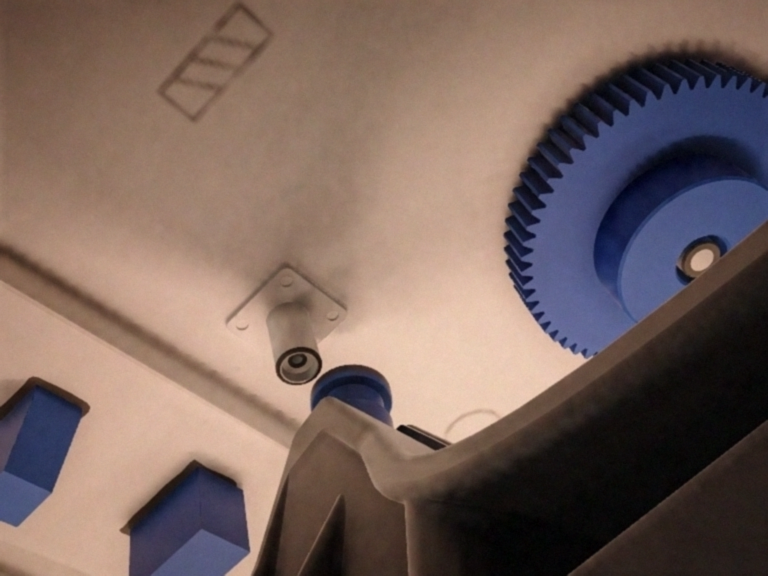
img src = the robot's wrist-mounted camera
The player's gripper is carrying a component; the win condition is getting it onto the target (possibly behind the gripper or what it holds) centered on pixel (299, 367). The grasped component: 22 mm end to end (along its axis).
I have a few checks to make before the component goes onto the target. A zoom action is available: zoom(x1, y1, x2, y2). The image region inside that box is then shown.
zoom(220, 260, 470, 510)
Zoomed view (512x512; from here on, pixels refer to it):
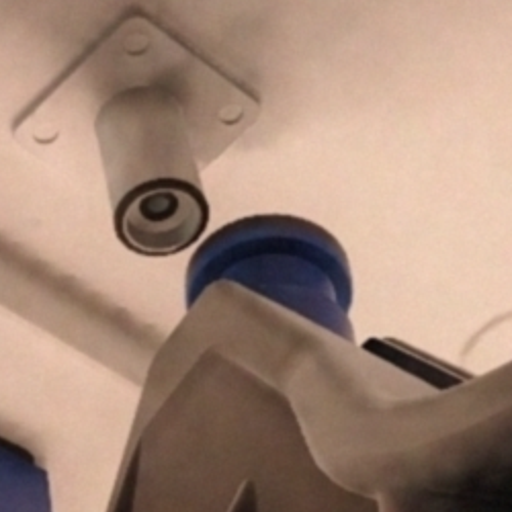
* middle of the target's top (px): (162, 221)
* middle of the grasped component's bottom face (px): (267, 276)
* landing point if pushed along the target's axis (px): (261, 256)
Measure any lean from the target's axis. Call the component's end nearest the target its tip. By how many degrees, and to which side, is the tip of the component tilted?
7° to the right
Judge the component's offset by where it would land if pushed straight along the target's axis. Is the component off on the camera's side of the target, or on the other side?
the other side
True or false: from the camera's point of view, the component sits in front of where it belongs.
False
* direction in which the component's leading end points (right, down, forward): [-0.11, -0.53, 0.84]
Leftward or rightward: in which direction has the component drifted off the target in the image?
Rightward
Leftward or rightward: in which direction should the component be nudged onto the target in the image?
Leftward
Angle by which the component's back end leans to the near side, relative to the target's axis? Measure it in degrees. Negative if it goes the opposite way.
2
